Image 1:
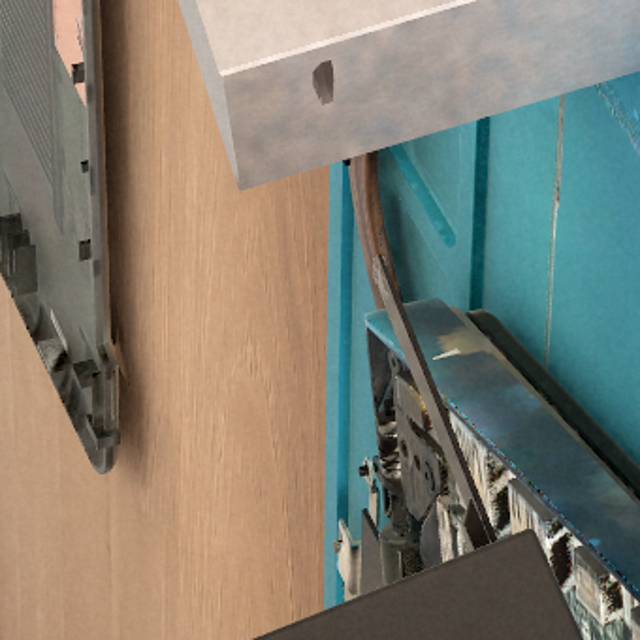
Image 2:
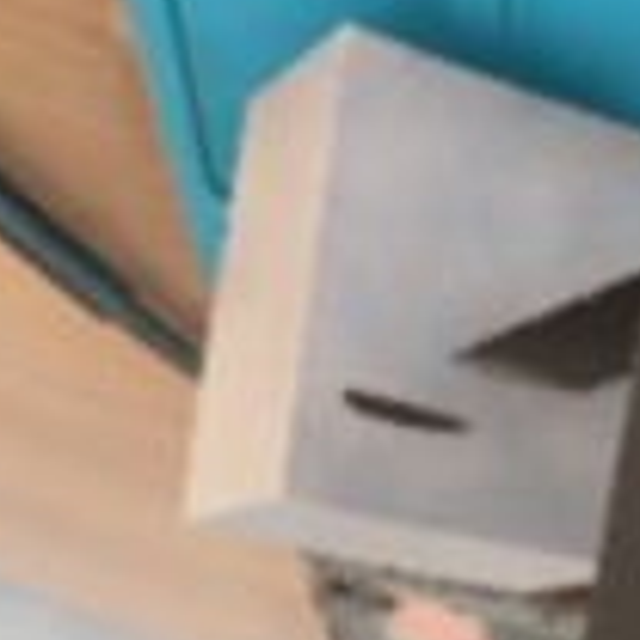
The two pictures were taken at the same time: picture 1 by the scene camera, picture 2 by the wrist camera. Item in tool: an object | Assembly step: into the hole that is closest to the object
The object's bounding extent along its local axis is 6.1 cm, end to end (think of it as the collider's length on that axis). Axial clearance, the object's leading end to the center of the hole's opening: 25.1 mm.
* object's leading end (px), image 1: (376, 265)
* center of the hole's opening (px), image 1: (323, 83)
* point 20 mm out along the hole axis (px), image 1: (371, 229)
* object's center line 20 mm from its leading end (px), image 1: (435, 414)
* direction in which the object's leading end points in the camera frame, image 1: [-0.36, -0.91, 0.20]
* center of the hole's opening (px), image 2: (408, 415)
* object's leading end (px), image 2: (509, 379)
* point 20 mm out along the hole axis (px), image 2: (499, 384)
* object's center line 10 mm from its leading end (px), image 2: (572, 355)
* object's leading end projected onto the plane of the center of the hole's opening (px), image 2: (393, 419)
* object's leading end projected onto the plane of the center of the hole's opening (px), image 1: (316, 81)
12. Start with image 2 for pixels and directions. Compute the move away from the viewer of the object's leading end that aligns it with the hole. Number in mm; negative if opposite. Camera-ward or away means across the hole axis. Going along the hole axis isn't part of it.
2
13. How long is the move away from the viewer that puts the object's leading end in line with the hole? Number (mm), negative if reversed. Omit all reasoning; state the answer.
2
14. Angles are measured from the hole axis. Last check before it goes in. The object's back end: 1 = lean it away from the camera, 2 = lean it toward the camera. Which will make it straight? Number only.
2
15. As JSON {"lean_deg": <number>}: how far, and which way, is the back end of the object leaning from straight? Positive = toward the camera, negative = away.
{"lean_deg": -6}
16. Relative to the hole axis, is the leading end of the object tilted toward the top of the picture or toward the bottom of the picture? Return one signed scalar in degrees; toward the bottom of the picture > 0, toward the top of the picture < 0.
1
